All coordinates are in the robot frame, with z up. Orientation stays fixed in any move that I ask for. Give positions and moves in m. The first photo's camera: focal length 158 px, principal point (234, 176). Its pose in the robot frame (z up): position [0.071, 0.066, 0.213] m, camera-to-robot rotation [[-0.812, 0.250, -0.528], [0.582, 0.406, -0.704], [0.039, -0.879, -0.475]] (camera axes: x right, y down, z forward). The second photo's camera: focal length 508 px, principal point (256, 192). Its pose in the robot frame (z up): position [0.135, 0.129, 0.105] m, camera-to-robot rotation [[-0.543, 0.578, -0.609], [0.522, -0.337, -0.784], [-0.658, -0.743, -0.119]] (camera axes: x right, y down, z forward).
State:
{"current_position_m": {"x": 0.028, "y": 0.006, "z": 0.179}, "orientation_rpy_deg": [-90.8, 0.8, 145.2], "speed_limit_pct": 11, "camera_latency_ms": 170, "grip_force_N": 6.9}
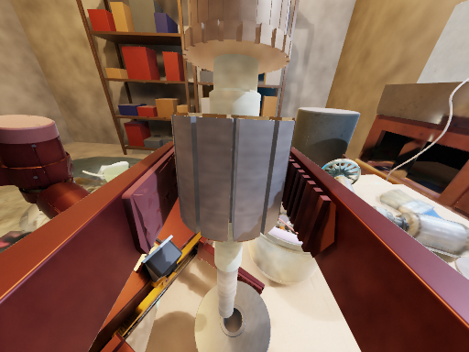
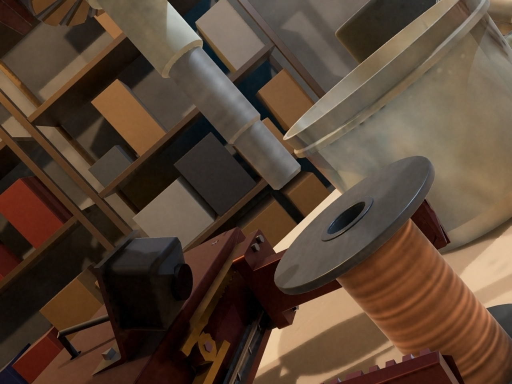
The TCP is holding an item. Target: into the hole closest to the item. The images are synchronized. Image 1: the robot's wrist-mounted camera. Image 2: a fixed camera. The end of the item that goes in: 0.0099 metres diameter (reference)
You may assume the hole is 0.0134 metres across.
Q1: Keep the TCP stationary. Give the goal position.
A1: {"x": 0.028, "y": 0.006, "z": 0.179}
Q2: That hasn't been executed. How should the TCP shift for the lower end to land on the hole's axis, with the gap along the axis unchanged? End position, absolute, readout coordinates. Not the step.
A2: {"x": 0.022, "y": 0.007, "z": 0.179}
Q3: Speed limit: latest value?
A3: 11%
